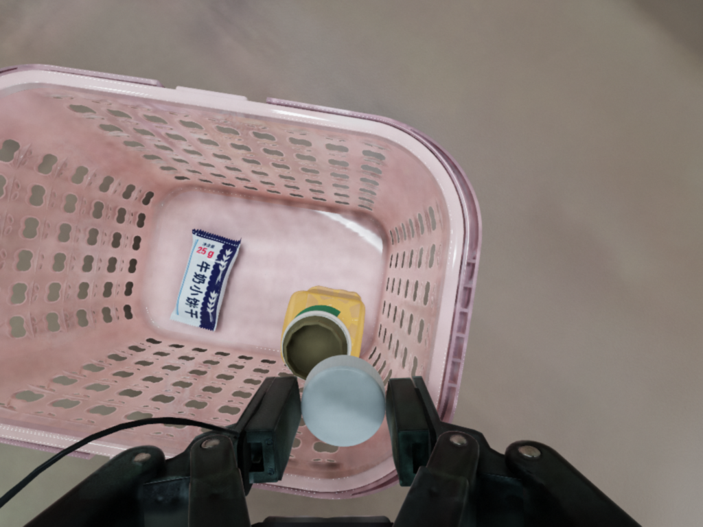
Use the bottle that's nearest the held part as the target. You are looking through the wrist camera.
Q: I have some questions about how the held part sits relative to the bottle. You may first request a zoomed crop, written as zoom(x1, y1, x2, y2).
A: zoom(240, 250, 480, 490)
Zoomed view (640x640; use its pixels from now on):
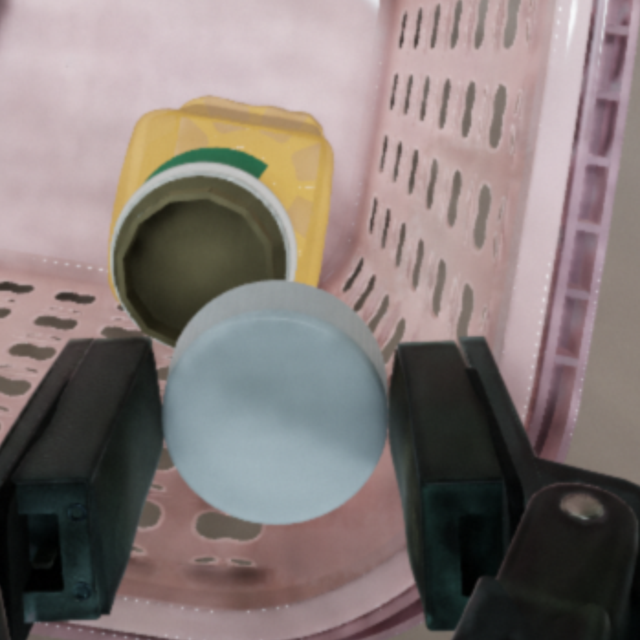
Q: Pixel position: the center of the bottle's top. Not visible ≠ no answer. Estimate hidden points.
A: [195, 271]
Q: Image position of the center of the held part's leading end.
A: [277, 383]
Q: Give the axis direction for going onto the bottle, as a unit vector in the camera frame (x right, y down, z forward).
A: [0.01, 0.03, 1.00]
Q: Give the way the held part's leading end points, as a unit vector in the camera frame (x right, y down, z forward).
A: [0.02, -0.12, 0.99]
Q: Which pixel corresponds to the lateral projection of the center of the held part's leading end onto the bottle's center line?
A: [177, 304]
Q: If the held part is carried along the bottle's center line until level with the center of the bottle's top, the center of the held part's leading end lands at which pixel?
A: [281, 339]
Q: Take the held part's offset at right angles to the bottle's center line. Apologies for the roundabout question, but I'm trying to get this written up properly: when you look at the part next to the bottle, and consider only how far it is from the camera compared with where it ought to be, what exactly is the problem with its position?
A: It's too far from the camera
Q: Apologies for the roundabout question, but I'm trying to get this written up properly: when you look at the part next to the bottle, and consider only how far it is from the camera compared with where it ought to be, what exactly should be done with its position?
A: Move it closer to the camera
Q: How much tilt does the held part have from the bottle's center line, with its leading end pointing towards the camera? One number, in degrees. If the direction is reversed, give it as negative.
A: +8
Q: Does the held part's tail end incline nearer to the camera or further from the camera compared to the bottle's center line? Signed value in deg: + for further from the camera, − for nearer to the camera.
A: +8
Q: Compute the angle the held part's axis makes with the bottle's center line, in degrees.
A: 8°
